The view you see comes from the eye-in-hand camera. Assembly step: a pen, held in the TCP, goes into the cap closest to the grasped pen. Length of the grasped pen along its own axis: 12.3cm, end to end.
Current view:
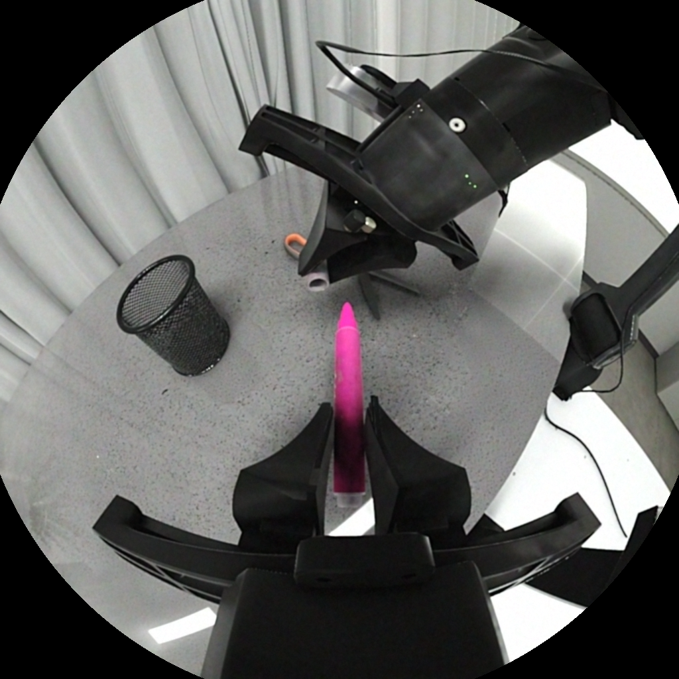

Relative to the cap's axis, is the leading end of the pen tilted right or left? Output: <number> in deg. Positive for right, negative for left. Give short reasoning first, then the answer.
Leading end at [347, 303]
50 mm back along its center line: [348, 370]
If it were straight, that would be at [358, 373]
The difference has a component of 10.2 px left
At about 1.76 px/mm, that's 10.2 / 1.76 = 5.8 mm
Its back end leans asin(5.8 / 50) = 7° that way, so its leading end points right
Answer: 7
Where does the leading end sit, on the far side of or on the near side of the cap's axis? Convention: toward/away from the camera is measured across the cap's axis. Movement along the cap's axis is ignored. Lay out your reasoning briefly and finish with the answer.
Leading end at [347, 303], cap at [318, 284]
Gap along the axis ≈ 15.0 mm
Pushed straight in, it lands at [344, 286]
Its miss has a component of 5.1 px to the far side
Scale that way ≈ 0.93 px/mm
Offset = 5.1 / 0.93 = 5.5 mm
Answer: Far side
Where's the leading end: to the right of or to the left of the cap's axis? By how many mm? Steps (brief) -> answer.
Leading end at [347, 303], cap at [318, 284]
Gap along the axis ≈ 15.0 mm
Pushed straight in, it lands at [344, 286]
Its miss has a component of 25.6 px right
Scale that way ≈ 1.44 px/mm
Offset = 25.6 / 1.44 = 17.8 mm
Answer: Right, 17.8 mm
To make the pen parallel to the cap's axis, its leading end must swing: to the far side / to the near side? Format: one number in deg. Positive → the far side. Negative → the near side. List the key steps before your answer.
Leading end at [347, 303]
50 mm back along its center line: [348, 370]
If it were straight, that would be at [358, 373]
The difference has a component of 3.1 px to the near side
At about 0.62 px/mm, that's 3.1 / 0.62 = 5.0 mm
Its back end leans asin(5.0 / 50) = 6° that way, so its leading end points to the far side
Answer: -6
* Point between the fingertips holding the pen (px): [349, 414]
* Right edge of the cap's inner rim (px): [327, 283]
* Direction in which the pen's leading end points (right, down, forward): [0.00, -0.83, 0.56]
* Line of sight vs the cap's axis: 49°
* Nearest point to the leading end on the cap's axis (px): [319, 301]
